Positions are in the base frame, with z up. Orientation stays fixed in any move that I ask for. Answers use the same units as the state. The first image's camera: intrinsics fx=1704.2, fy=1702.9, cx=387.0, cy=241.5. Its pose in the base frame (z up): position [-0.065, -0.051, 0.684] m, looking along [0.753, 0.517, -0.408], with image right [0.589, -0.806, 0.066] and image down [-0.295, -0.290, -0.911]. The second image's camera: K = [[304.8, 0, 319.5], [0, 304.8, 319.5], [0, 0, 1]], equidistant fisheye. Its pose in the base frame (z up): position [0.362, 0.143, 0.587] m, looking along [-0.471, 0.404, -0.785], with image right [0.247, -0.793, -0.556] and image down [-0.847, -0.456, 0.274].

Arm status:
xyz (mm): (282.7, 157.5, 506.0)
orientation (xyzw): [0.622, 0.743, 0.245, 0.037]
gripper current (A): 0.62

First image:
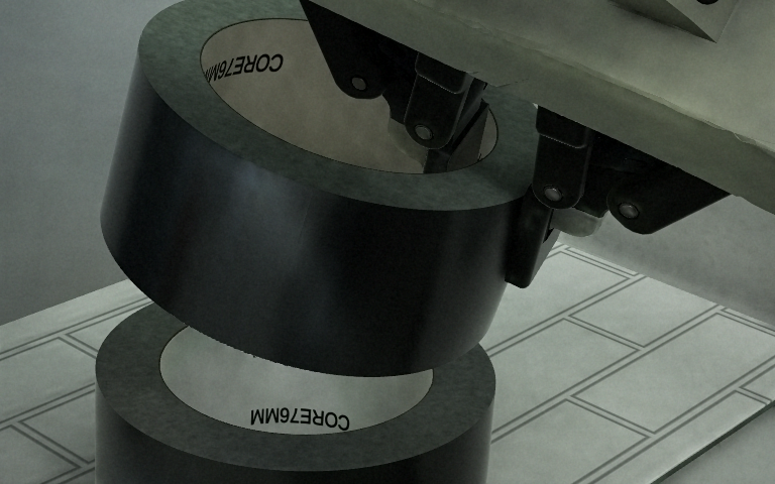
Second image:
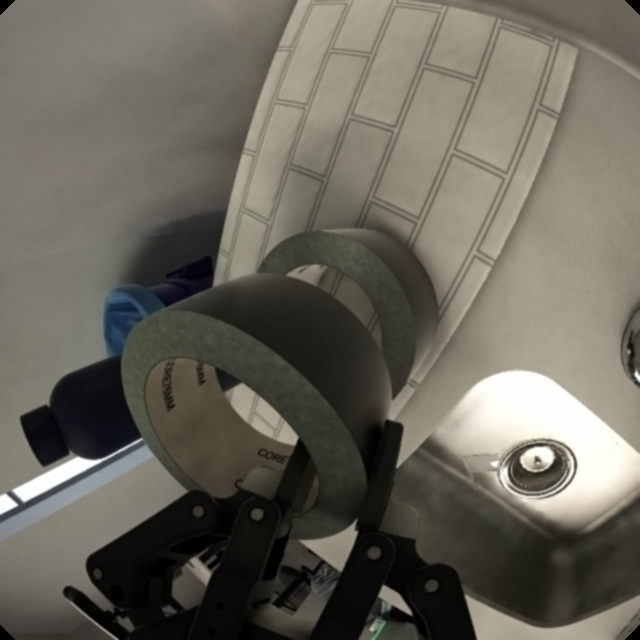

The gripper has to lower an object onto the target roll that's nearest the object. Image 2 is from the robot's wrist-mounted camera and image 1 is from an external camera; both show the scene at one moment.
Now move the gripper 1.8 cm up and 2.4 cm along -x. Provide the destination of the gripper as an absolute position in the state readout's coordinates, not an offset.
(258.7, 157.5, 524.0)
